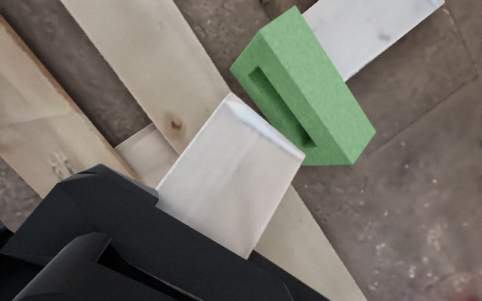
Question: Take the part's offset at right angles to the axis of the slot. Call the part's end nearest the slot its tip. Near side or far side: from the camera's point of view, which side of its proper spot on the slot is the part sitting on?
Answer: Near side
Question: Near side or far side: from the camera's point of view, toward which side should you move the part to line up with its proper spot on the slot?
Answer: Far side
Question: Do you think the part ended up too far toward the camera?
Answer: Yes
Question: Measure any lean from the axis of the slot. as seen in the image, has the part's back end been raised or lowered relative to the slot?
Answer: it's been lowered.
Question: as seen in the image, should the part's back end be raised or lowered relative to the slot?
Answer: it should be raised.
